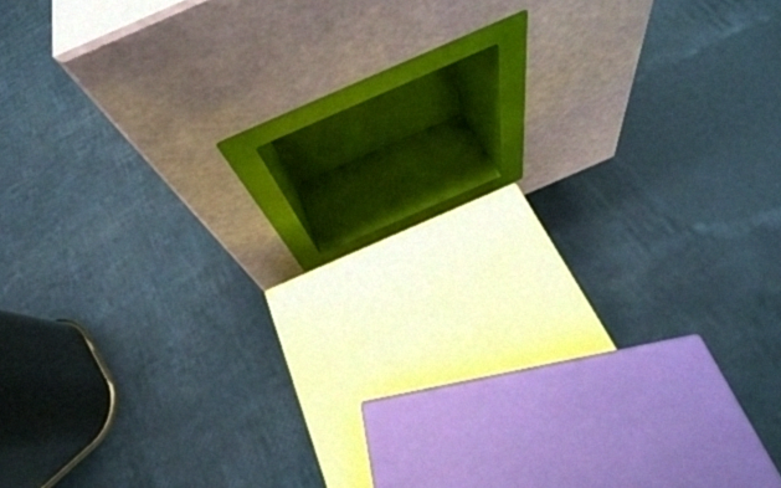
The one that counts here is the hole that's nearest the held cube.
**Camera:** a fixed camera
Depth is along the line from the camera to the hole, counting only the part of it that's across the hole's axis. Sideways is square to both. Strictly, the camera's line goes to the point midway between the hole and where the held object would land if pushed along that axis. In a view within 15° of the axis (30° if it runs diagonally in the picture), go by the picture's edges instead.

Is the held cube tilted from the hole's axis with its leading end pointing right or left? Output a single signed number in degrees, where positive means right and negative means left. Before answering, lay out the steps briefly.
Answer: Leading end at (525, 411)
10 mm back along its center line: (547, 477)
If it were straight, that would be at (558, 474)
The difference has a component of 10.9 px left
At about 6.03 px/mm, that's 10.9 / 6.03 = 1.8 mm
Its back end leans asin(1.8 / 10) = 10° that way, so its leading end points right
Final answer: 10
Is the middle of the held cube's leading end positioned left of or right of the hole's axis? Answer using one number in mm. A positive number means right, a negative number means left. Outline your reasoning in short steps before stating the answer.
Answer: Leading end at (525, 411), hole at (396, 164)
Gap along the axis ≈ 57.2 mm
Pushed straight in, it lands at (396, 164)
Its miss has a component of 0.3 px right
Scale that way ≈ 4.11 px/mm
Offset = 0.3 / 4.11 = 0.1 mm
Final answer: 0.1
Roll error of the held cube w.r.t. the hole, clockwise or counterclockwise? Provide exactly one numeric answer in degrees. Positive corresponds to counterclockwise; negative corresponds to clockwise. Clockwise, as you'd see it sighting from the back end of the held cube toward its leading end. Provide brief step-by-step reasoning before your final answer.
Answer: Across its leading end, its midline runs from (389, 437) to (671, 383)
Matched to the hole, that would run from (388, 437) to (671, 383)
So it's rolled about 1° counterclockwise
Final answer: 1
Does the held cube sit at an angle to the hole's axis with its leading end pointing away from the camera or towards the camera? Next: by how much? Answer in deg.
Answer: Away, 5°
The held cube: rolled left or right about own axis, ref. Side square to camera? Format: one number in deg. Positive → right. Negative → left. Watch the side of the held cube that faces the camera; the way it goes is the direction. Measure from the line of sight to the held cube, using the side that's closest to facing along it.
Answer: 4
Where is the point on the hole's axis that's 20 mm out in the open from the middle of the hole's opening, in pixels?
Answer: (432, 233)
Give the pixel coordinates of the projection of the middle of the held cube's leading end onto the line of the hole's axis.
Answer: (525, 411)
